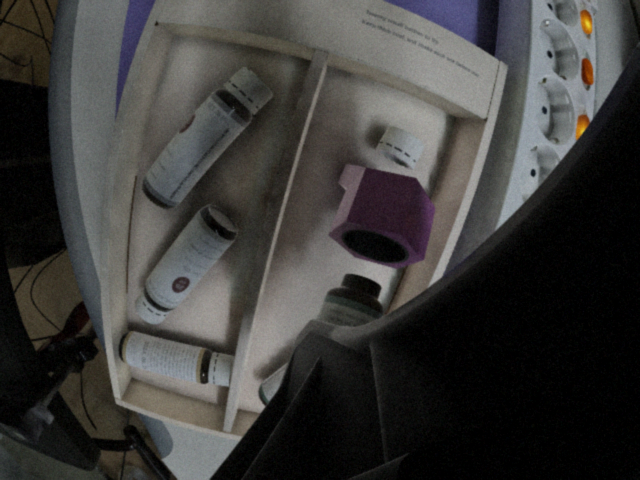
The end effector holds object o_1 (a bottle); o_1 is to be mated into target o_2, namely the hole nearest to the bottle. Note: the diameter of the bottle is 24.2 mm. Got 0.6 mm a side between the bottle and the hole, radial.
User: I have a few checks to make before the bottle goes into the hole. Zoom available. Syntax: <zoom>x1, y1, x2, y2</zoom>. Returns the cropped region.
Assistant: <zoom>320, 180, 470, 330</zoom>
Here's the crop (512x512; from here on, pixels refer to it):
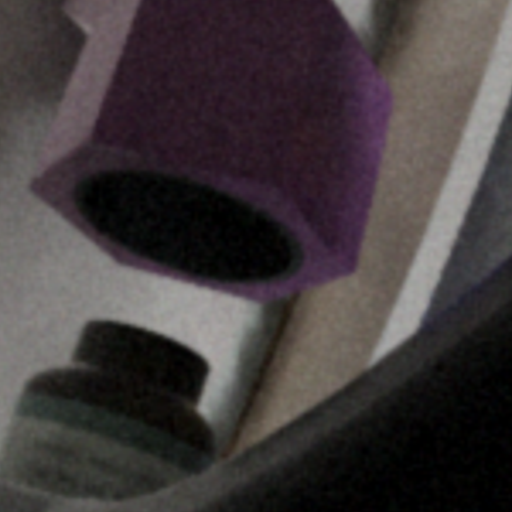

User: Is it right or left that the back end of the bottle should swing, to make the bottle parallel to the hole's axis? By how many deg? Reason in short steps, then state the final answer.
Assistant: Leading end at (145, 349)
10 mm back along its center line: (117, 427)
If it were straight, that would be at (118, 428)
The difference has a component of 0.9 px left
At about 8.67 px/mm, that's 0.9 / 8.67 = 0.1 mm
Its back end leans asin(0.1 / 10) = 1° that way, so its leading end points right
=> Right, 1°

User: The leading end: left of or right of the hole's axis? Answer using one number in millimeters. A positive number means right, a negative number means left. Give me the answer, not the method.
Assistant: -0.2

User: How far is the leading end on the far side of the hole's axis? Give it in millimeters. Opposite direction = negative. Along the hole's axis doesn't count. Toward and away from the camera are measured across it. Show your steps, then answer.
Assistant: Leading end at (145, 349), hole at (186, 231)
Gap along the axis ≈ 13.4 mm
Pushed straight in, it lands at (179, 248)
Its miss has a component of 18.0 px farther from the camera
Scale that way ≈ 3.12 px/mm
Offset = 18.0 / 3.12 = 5.8 mm
=> 5.8

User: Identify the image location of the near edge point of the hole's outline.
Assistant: (201, 187)

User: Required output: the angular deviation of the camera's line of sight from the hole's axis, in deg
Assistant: 68°

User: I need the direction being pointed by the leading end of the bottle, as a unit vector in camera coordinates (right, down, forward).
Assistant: [0.36, -0.87, 0.34]

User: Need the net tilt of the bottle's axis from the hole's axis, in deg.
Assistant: 1°
